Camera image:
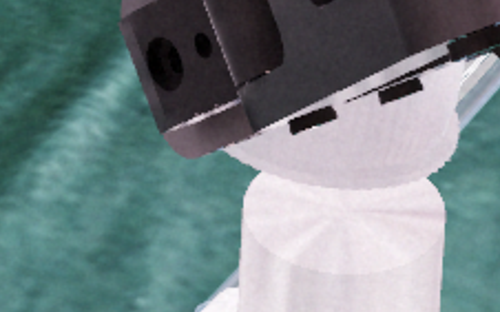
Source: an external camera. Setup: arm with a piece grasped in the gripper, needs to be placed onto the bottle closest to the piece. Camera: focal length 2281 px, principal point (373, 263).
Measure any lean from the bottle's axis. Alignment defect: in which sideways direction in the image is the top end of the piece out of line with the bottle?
Right
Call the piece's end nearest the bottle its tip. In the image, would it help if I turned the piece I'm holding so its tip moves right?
Yes
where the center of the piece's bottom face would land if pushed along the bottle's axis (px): (320, 187)
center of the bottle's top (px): (344, 208)
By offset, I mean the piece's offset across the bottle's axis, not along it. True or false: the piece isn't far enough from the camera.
False
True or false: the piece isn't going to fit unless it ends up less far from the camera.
True
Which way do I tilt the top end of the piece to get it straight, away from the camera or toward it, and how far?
Toward the camera, 4.7 degrees
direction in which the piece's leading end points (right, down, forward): [-0.18, 0.81, 0.56]
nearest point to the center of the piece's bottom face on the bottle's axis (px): (348, 134)
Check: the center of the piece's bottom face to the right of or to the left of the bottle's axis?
left
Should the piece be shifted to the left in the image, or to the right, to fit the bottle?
It should be shifted to the right.
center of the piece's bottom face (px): (323, 114)
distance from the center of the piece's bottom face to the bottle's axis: 5 mm
